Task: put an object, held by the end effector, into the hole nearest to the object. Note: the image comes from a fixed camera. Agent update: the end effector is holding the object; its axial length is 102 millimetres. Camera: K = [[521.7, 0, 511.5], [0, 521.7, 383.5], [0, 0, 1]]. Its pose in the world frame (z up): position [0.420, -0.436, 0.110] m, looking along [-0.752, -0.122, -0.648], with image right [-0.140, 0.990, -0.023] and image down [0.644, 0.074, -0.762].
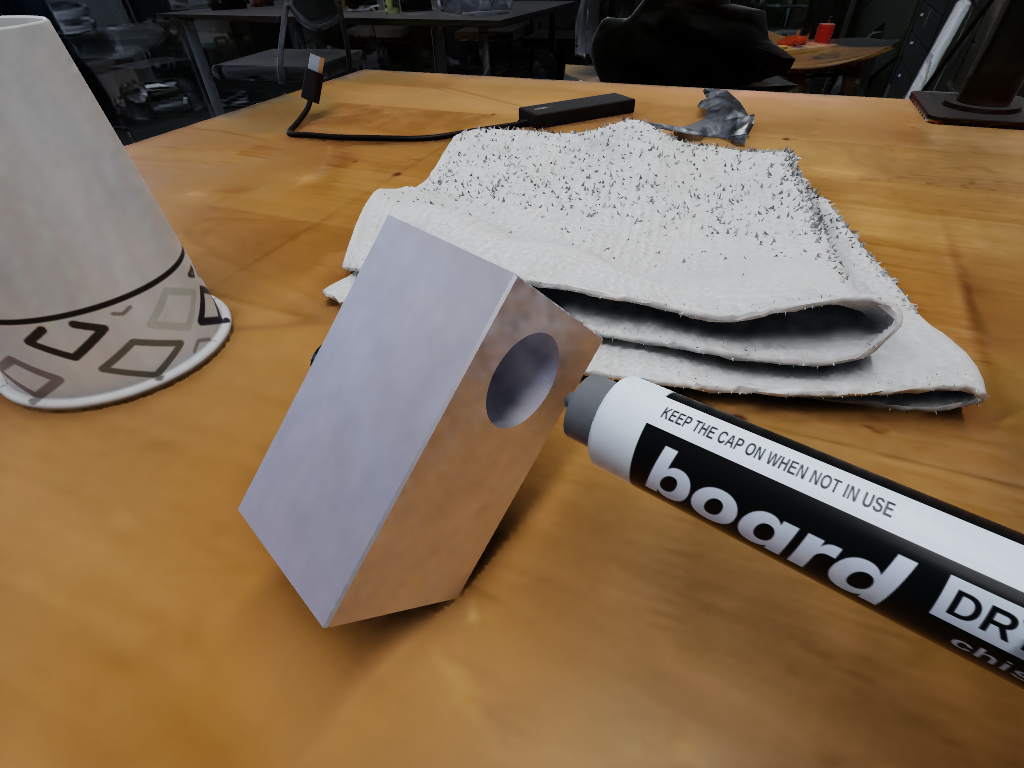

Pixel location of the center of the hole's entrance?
(524, 381)

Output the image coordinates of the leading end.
(565, 397)

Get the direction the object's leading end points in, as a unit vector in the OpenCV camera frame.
[-0.76, -0.37, 0.54]

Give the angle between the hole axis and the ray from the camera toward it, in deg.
57.7°

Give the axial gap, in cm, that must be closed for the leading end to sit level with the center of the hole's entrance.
0.26 cm

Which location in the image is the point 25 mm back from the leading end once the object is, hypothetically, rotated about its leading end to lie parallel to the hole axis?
(677, 465)

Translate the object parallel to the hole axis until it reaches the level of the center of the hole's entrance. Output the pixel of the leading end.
(555, 391)

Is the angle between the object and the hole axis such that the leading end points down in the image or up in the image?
Down

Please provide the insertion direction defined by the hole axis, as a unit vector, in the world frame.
[-0.60, -0.80, 0.00]

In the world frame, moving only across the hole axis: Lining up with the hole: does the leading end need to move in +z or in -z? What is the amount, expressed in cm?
+z, 0.80 cm

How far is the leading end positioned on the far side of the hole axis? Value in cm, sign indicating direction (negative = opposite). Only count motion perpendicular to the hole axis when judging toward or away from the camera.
1.19

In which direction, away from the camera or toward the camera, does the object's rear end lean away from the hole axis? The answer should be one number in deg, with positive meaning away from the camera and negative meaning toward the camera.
1.0

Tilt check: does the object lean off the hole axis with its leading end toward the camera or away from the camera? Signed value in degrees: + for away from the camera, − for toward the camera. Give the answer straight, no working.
-1.0

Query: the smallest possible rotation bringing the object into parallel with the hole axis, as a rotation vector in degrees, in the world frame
[-2, 2, -5]

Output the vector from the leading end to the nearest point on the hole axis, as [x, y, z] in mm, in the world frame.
[7.1, -5.4, 8.0]

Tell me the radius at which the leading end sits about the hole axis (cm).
1.20 cm
